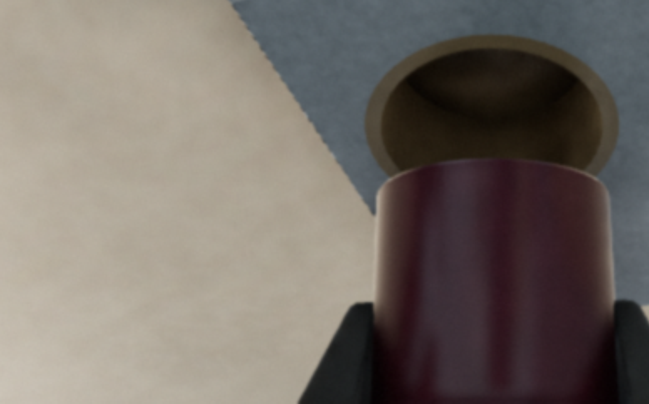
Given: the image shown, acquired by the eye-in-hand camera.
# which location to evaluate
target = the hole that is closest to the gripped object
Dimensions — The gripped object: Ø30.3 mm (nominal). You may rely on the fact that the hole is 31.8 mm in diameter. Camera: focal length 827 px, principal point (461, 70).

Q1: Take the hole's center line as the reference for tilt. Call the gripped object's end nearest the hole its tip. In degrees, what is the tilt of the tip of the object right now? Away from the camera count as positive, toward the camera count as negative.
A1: -22°
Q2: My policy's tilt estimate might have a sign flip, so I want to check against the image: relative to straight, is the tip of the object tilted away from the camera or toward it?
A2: The tip is tilted toward the camera.
